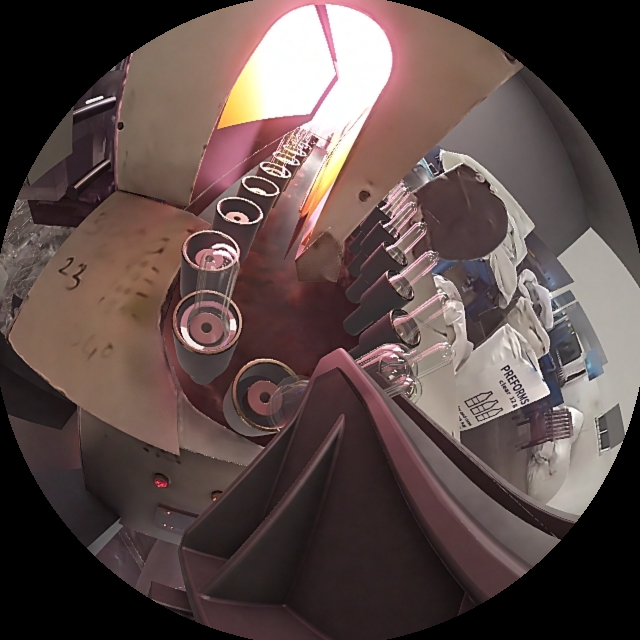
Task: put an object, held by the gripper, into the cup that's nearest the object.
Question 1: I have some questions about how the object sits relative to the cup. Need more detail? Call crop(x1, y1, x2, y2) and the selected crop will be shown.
crop(150, 260, 480, 590)
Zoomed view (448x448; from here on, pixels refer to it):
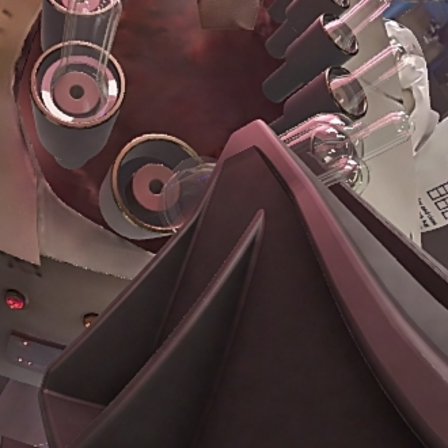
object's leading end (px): (189,209)
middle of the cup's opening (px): (163,182)
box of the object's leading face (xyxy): [157, 175, 219, 243]
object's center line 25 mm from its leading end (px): (232,192)
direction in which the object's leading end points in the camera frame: [-0.59, 0.51, 0.62]
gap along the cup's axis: 4.2 mm
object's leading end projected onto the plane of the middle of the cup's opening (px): (185,210)
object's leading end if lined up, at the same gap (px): (166,180)
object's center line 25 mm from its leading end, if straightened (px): (221,196)
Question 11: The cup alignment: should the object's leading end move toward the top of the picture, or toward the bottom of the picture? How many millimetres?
13.1 mm up
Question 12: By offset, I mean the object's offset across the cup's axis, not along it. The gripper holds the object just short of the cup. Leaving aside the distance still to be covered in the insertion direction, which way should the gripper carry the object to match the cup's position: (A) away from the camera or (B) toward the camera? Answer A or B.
B
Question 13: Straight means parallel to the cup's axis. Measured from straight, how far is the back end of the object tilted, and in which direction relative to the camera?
9°, away from the camera
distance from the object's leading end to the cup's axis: 13.3 mm
